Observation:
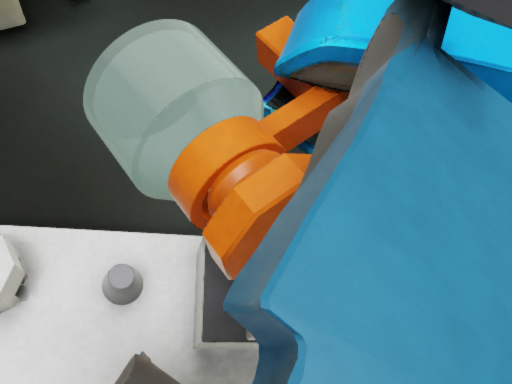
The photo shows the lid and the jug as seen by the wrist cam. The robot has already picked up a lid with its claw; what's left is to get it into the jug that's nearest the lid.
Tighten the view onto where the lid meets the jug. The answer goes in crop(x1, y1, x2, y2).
crop(170, 110, 330, 270)
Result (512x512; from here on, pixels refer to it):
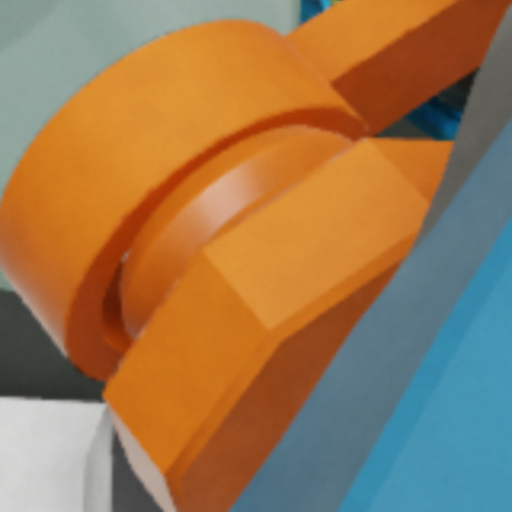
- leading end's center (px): (231, 226)
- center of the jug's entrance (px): (225, 251)
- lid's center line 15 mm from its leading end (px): (318, 329)
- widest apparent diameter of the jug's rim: 298 px
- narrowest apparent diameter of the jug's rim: 134 px
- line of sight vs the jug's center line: 63.2°
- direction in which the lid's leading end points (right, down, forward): [-0.59, -0.69, 0.43]
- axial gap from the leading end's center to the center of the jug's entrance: 0.6 mm
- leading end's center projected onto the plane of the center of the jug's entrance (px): (227, 222)
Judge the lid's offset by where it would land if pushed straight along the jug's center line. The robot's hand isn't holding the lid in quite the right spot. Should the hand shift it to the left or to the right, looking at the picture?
It should shift it to the left.
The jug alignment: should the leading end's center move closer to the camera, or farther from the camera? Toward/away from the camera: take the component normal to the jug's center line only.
farther
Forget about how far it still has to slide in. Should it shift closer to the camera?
No
